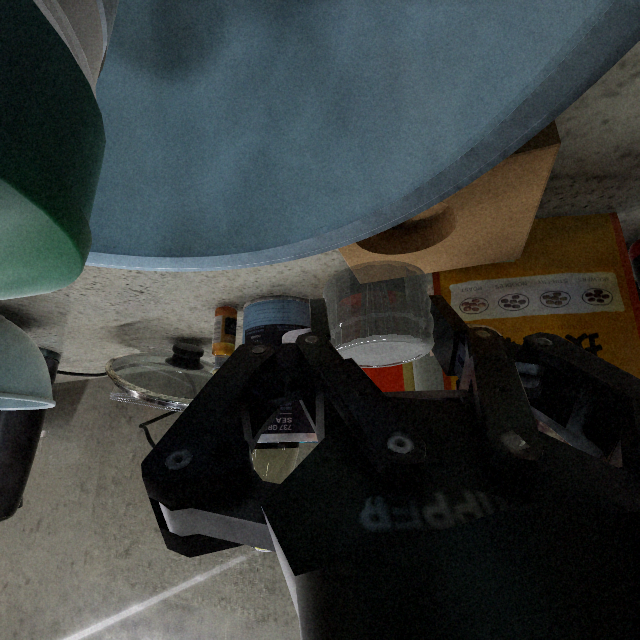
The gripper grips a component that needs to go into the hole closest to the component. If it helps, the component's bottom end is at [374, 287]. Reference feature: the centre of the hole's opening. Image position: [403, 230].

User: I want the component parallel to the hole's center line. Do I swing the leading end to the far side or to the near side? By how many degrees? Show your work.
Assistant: Leading end at [374, 287]
30 mm back along its center line: [380, 345]
If it were straight, that would be at [378, 346]
The difference has a component of 1.2 px to the near side
At about 0.52 px/mm, that's 1.2 / 0.52 = 2.3 mm
Its back end leans asin(2.3 / 30) = 4° that way, so its leading end points to the far side
So: 4° to the near side
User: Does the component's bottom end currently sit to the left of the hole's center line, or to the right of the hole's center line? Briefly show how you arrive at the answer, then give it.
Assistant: Leading end at [374, 287], hole at [403, 230]
Gap along the axis ≈ 29.4 mm
Pushed straight in, it lands at [370, 234]
Its miss has a component of 33.4 px left
Scale that way ≈ 2.0 px/mm
Offset = 33.4 / 2.0 = 16.7 mm
So: Left
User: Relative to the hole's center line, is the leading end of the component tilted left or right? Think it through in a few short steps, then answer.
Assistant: Leading end at [374, 287]
30 mm back along its center line: [380, 345]
If it were straight, that would be at [378, 346]
The difference has a component of 2.2 px right
At about 2.2 px/mm, that's 2.2 / 2.2 = 1.0 mm
Its back end leans asin(1.0 / 30) = 2° that way, so its leading end points left
So: Left
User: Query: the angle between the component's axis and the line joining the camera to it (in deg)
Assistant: 63
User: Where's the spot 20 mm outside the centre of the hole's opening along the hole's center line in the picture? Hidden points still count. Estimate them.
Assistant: [407, 266]
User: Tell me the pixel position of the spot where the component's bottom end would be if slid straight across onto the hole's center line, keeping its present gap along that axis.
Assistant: [409, 283]
